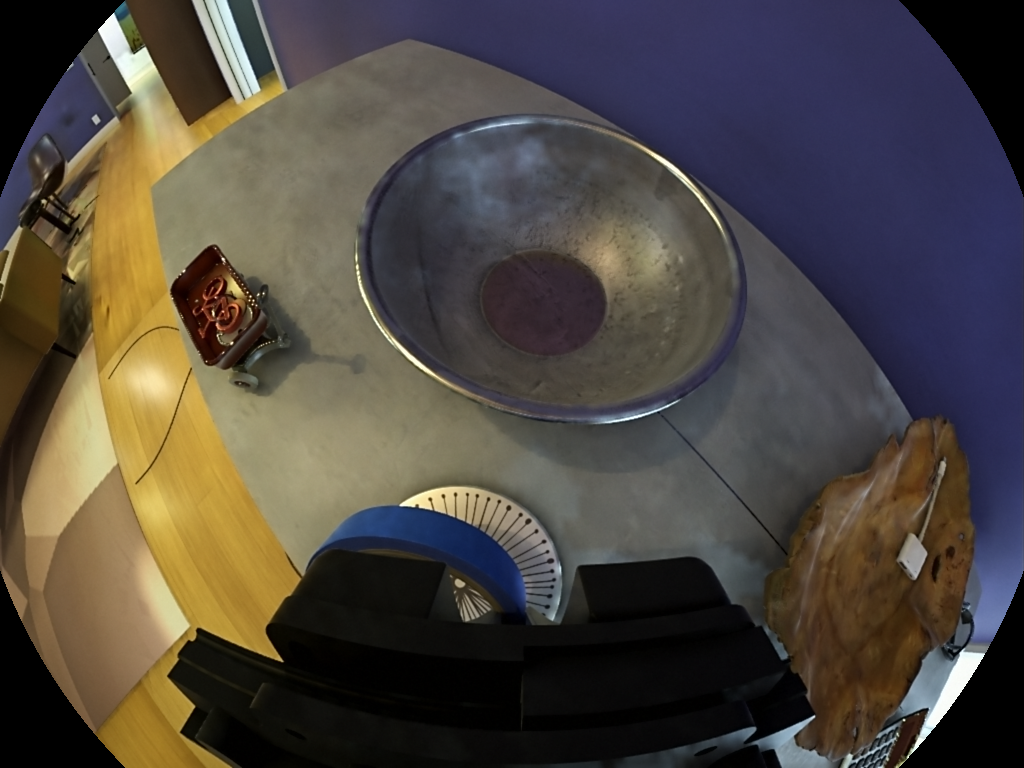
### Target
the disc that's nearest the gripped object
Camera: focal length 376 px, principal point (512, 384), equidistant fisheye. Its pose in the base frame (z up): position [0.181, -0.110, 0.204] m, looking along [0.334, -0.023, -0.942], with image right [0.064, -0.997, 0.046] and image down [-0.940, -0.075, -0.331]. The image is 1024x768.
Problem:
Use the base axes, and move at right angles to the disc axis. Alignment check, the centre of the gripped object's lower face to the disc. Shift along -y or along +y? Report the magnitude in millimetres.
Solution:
-y, 15.9 mm
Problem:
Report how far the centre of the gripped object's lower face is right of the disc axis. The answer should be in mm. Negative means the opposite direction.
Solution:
-16.0
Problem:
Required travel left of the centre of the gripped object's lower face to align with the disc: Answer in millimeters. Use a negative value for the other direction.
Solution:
-16.0
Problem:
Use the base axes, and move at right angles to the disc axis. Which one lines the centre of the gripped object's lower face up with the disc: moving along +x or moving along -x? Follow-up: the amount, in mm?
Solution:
+x, 3.4 mm
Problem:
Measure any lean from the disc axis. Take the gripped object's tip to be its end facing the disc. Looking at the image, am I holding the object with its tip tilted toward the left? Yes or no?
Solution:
No
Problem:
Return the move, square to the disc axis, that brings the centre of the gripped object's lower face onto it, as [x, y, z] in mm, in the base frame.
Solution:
[3.4, -15.9, 0.0]
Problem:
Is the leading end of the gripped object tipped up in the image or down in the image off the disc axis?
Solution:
Up
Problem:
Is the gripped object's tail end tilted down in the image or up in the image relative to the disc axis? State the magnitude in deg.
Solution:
Down, 28 deg
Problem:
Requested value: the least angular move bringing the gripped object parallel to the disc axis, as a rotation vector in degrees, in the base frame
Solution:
[2, 28, 0]
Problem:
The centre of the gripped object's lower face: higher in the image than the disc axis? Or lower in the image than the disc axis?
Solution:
Lower
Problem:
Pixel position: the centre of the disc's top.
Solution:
(460, 583)
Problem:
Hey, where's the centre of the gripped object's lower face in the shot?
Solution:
(419, 595)
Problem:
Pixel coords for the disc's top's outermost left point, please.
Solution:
(362, 574)
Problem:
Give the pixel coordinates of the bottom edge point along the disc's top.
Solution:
(461, 673)
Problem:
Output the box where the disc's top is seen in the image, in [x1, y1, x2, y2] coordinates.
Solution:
[362, 485, 561, 671]
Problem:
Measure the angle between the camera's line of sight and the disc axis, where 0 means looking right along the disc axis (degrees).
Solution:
12 deg
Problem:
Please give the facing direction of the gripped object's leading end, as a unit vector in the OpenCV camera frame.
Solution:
[0.02, -0.15, 0.99]
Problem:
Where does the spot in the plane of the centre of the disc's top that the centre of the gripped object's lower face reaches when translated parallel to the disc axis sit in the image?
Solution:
(429, 585)
